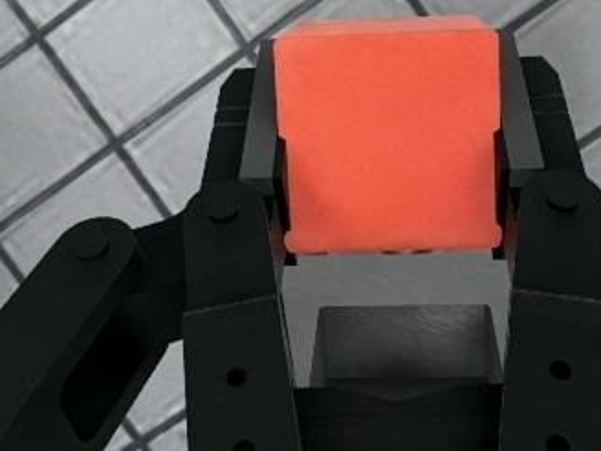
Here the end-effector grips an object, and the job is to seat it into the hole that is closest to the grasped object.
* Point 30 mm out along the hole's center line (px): (402, 220)
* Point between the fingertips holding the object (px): (388, 92)
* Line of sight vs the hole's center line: 53°
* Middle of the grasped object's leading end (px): (392, 220)
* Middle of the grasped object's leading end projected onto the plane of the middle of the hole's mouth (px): (396, 358)
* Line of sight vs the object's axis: 73°
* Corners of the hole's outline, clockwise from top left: (319, 306), (489, 304), (512, 423), (303, 424)
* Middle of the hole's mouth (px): (405, 358)
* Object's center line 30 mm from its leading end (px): (386, 56)
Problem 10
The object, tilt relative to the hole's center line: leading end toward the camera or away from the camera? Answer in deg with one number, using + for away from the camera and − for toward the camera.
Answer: -11
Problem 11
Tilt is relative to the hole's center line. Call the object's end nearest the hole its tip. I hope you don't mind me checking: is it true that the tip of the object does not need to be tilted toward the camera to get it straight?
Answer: Yes
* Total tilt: 11°
